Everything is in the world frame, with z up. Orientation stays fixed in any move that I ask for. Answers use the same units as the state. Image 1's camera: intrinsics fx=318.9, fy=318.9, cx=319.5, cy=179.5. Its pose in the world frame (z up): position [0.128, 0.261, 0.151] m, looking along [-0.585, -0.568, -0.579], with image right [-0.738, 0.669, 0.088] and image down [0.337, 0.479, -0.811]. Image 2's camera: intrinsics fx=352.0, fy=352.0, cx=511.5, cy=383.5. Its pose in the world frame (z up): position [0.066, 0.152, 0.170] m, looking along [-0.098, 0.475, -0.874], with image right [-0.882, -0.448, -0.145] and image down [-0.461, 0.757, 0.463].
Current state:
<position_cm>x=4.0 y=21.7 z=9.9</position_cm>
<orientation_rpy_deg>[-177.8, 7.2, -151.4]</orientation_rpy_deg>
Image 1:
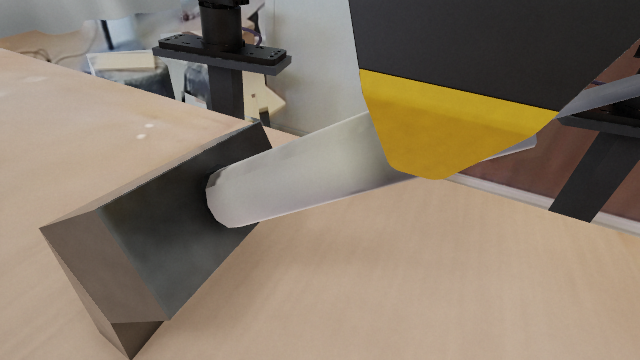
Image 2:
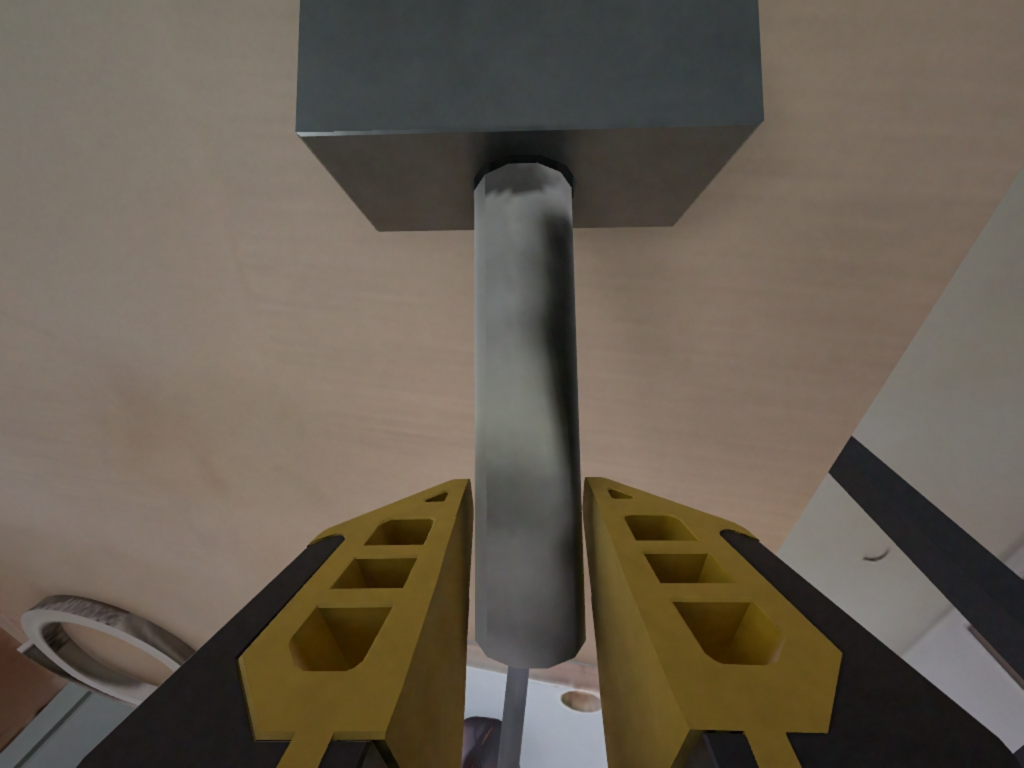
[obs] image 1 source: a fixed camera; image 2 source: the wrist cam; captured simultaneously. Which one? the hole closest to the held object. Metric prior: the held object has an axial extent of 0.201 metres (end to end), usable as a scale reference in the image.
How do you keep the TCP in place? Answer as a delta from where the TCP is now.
x=0.0 y=0.0 z=0.0
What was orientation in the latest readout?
[-177.8, 7.2, -151.4]
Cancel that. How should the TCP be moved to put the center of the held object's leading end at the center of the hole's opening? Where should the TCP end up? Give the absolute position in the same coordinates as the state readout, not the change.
x=4.0 y=21.6 z=10.0
